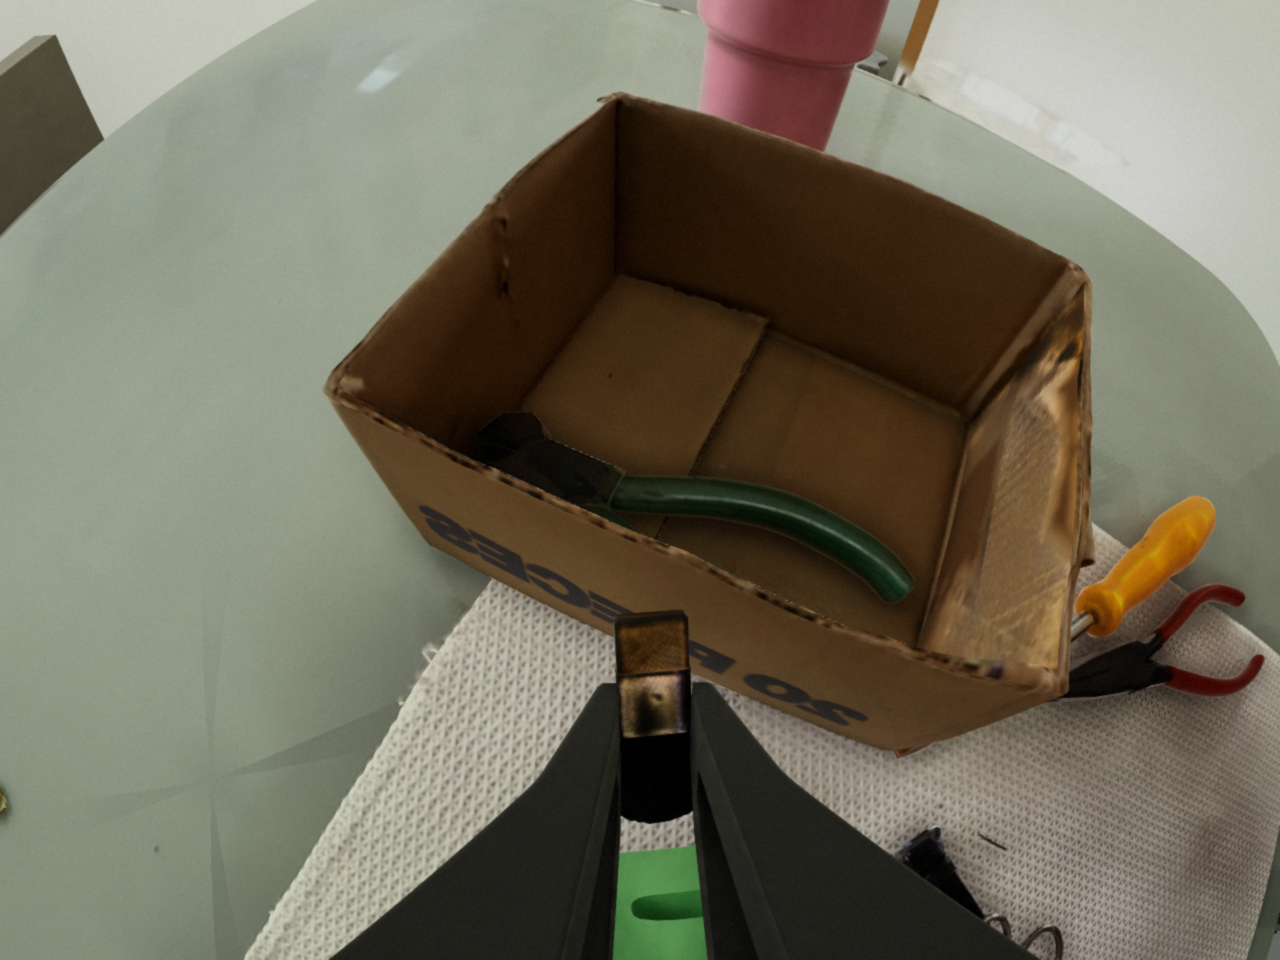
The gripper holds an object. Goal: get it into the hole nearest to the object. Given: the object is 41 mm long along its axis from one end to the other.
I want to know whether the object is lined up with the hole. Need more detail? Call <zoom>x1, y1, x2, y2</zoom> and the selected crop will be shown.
<zoom>440, 500, 900, 960</zoom>
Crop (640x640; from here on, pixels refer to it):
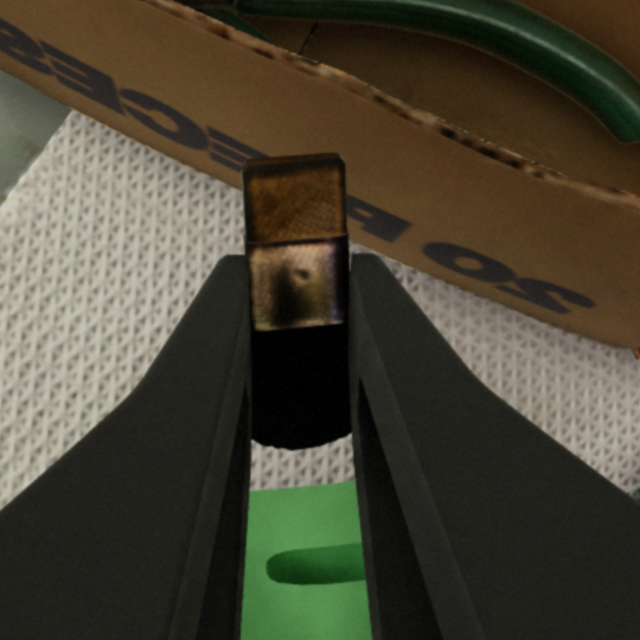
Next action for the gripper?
Shift the object 5.6 mm to the right and 1.9 mm away from the viewer. Then guide it straight in.
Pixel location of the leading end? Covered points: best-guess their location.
(304, 441)
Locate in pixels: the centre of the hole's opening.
(343, 563)
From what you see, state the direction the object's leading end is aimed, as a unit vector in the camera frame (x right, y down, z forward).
[0.04, 0.99, 0.14]
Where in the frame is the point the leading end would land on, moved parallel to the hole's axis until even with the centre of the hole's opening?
(305, 571)
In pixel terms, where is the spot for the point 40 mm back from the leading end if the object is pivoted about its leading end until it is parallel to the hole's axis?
(302, 164)
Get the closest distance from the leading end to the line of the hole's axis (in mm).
5.9 mm
